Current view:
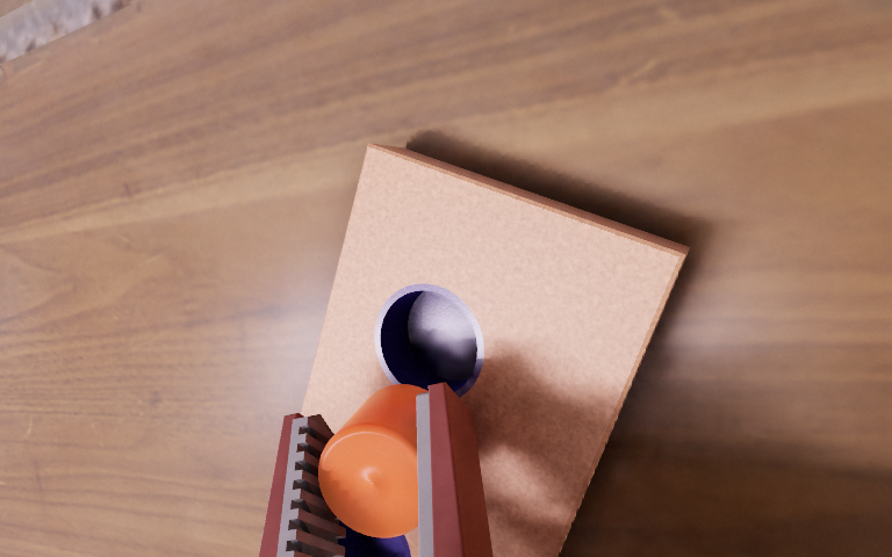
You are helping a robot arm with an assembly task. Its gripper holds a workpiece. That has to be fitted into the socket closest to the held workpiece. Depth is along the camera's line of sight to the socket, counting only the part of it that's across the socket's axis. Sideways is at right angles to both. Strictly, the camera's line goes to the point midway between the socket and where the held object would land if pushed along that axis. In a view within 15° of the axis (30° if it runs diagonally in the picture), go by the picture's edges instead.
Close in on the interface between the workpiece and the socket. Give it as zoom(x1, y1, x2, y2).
zoom(250, 97, 710, 557)
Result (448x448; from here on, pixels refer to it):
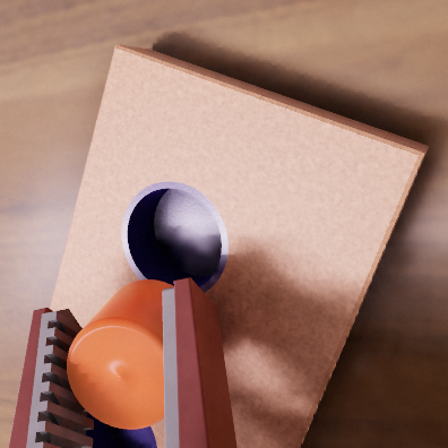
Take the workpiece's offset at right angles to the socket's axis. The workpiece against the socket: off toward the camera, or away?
away
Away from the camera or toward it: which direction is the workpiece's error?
Away from the camera.
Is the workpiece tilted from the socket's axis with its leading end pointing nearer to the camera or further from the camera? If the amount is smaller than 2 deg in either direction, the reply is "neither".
further
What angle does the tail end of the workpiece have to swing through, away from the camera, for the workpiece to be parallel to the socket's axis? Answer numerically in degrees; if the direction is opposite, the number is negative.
9
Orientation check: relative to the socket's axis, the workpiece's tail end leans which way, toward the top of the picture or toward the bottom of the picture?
down
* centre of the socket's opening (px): [172, 240]
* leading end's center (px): [153, 328]
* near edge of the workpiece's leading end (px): [193, 302]
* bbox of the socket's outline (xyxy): [127, 188, 221, 292]
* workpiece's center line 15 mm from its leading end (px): [134, 355]
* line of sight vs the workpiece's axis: 30 deg
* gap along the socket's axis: 5.1 mm
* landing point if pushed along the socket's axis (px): [162, 321]
